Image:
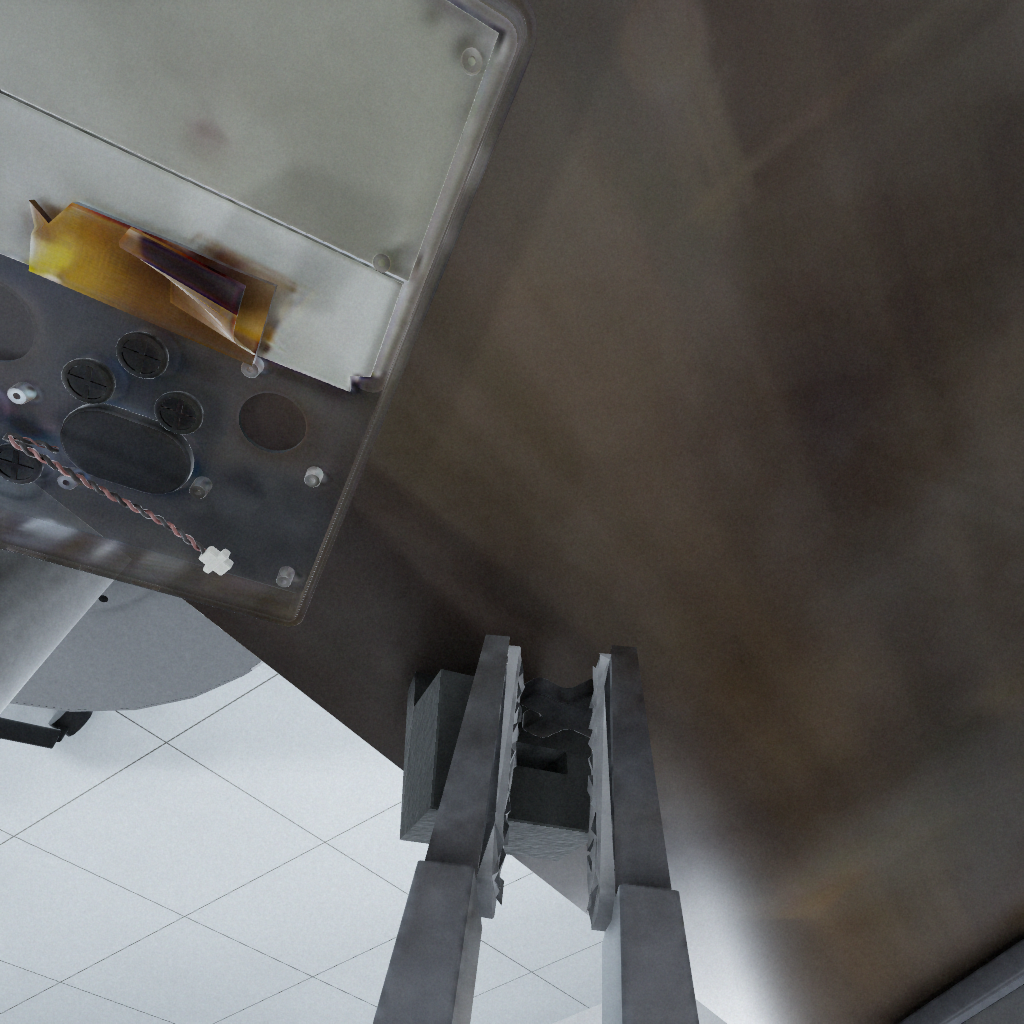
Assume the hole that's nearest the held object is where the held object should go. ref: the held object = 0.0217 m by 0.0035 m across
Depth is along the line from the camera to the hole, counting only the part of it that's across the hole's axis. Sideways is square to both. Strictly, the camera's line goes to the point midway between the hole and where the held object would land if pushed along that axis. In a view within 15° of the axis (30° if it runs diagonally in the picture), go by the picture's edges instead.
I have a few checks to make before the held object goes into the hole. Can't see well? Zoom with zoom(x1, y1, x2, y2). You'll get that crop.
zoom(400, 550, 660, 810)
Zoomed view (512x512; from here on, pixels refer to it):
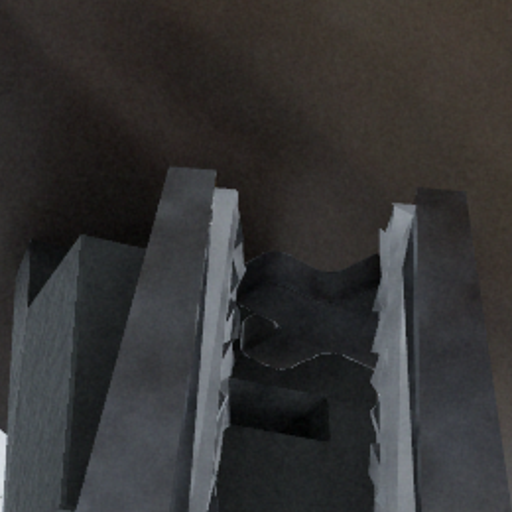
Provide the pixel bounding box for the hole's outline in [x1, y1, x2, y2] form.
[137, 359, 330, 442]
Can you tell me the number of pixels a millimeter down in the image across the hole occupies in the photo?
9.4
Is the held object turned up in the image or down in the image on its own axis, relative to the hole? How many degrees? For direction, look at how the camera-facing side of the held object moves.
up, 3.1°
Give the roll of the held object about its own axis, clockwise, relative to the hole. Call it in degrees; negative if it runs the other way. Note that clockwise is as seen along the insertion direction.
3.1
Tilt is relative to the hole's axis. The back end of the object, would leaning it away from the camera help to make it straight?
No
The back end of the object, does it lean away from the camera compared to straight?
Yes
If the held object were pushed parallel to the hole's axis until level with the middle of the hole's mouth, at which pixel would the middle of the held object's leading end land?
(221, 383)
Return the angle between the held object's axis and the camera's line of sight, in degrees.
47.9°
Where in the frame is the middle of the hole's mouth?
(236, 401)
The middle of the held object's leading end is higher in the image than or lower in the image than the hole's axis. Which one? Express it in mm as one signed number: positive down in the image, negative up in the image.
-2.5
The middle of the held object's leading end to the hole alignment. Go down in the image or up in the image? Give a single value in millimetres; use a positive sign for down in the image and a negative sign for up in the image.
2.5
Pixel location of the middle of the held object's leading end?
(258, 347)
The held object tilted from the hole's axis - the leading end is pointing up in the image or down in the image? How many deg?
up, 13.3°
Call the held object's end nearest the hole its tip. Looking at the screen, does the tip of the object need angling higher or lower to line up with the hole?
Lower
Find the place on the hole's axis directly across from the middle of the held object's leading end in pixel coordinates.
(274, 366)
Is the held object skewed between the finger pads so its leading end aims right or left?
left
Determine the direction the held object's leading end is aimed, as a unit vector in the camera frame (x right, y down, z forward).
[-0.66, 0.51, 0.55]
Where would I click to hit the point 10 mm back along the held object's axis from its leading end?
(324, 315)
